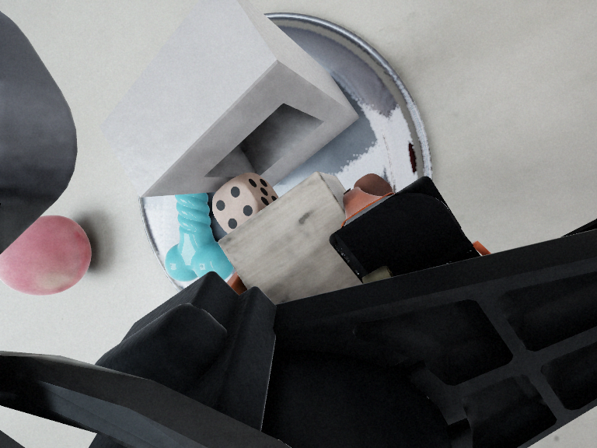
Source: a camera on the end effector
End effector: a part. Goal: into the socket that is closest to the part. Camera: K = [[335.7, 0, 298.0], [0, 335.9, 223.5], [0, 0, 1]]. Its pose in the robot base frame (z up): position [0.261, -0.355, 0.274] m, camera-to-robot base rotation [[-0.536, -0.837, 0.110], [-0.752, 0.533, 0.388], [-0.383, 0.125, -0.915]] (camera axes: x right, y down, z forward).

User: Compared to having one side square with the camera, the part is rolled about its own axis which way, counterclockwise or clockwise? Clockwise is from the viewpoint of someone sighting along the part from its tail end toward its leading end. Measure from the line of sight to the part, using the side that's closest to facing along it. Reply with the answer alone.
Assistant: Counterclockwise
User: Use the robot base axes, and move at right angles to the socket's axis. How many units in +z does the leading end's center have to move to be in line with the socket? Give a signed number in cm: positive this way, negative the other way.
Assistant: -2.05
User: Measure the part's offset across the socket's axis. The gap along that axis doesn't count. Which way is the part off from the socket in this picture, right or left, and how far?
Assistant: Left, 8.9 mm
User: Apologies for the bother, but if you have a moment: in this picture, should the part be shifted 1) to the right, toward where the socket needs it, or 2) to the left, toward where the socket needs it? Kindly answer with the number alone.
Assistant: 1
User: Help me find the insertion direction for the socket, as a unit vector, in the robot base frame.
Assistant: [1.00, 0.00, 0.00]
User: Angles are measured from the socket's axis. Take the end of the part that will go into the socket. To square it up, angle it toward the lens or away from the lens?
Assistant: Away from the lens
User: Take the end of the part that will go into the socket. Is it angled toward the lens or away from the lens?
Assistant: Toward the lens
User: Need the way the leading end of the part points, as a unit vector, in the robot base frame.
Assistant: [1.00, -0.02, 0.05]
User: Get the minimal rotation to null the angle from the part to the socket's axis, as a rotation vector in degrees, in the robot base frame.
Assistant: [0, 3, 1]
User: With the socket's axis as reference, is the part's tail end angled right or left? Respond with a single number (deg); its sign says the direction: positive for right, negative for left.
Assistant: 0.3
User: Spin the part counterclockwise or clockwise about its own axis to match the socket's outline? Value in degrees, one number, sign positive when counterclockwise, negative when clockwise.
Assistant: 8.5
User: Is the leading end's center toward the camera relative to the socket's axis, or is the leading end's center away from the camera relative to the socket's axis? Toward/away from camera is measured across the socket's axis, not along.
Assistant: Toward
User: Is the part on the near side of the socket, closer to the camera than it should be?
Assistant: Yes
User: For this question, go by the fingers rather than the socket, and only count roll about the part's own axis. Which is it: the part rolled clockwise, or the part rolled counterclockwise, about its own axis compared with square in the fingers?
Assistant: Clockwise
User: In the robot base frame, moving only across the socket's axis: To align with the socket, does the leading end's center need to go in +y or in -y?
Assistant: -y
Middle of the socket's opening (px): (268, 147)
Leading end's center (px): (283, 204)
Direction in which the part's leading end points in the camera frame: [-0.54, -0.84, 0.06]
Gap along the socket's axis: 3.23 cm
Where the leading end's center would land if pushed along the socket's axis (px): (245, 145)
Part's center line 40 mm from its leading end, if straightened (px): (333, 282)
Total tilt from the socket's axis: 3.1 degrees
